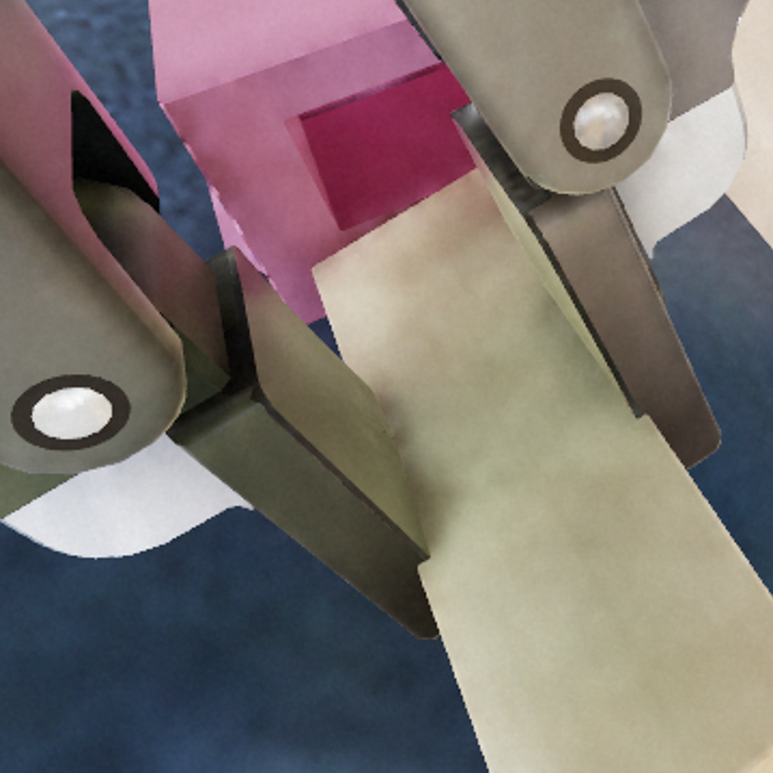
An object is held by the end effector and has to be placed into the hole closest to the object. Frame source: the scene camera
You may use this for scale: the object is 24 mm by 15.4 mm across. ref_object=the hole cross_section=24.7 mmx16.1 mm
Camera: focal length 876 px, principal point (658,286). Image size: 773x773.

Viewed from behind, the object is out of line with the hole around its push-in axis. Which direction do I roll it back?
Clockwise
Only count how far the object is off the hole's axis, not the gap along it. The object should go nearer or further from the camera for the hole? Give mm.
Nearer, 15.5 mm.
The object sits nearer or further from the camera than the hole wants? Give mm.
Further, 15.5 mm.
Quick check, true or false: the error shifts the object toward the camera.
False
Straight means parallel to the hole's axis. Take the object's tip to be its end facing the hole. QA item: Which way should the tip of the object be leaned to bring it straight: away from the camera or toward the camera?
The tip should be leaned 3° away from the camera.
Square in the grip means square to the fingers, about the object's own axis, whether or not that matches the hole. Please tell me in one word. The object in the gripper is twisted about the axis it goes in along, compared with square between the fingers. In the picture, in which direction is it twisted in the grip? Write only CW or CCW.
CCW
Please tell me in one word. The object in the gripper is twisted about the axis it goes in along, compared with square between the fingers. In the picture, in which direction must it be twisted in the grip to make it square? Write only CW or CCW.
CW
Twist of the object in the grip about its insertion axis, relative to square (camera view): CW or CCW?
CCW
